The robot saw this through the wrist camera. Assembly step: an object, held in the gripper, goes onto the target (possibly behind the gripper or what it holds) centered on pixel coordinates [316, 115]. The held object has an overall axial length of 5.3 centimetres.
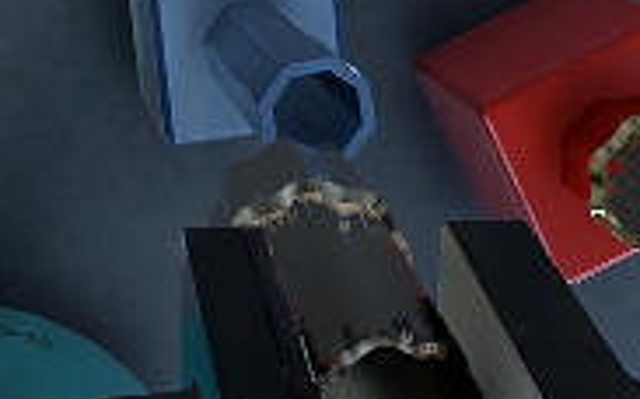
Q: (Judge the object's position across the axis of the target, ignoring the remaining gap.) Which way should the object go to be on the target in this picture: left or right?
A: right
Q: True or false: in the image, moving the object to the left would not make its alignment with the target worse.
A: False
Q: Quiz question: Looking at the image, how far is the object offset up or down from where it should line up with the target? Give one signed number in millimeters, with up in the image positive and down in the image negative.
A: -6.4 mm
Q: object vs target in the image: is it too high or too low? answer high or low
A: low
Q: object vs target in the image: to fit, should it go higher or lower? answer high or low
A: high
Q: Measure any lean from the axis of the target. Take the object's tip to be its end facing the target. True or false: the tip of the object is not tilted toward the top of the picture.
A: False
